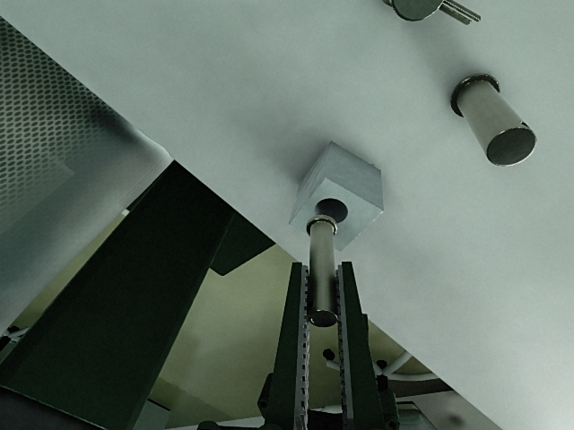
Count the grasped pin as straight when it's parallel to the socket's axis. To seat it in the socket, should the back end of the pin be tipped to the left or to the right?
left

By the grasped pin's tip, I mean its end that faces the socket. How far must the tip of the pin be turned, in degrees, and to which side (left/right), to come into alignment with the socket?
5.9 degrees, right

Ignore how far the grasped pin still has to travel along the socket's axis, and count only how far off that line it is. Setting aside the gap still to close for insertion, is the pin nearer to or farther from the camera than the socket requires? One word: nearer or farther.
nearer

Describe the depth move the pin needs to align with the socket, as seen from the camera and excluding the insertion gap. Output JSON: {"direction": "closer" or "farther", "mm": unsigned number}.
{"direction": "farther", "mm": 2.0}

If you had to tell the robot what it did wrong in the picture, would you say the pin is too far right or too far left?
I'd say it's too far left.

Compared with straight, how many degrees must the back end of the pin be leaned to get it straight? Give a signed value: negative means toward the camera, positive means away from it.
+1.6°

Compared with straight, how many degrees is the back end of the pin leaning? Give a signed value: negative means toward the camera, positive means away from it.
-1.6°

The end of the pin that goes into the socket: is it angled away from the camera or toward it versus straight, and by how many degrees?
Away from the camera, 1.6°
